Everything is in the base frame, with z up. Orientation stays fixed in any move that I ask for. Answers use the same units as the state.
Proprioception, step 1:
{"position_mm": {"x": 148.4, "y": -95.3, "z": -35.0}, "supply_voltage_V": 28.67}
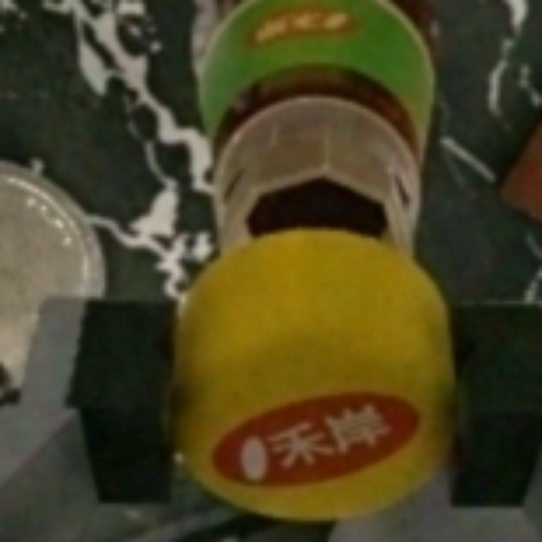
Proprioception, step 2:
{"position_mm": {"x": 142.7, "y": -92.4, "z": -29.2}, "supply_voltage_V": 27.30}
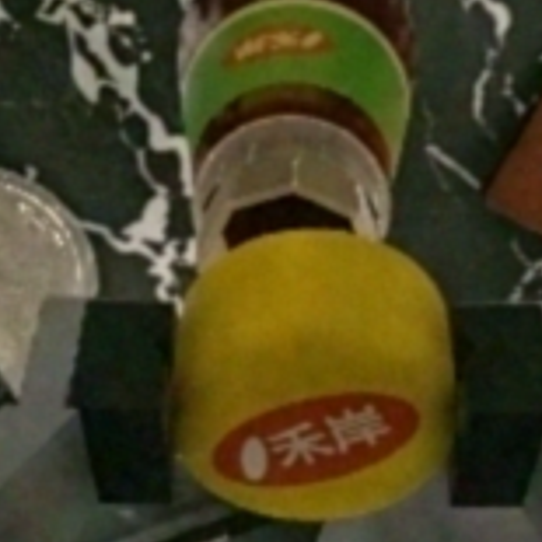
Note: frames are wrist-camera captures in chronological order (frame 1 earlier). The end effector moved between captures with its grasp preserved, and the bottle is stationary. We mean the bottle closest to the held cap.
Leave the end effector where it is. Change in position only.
{"x": 0.0, "y": 0.0, "z": 0.0}
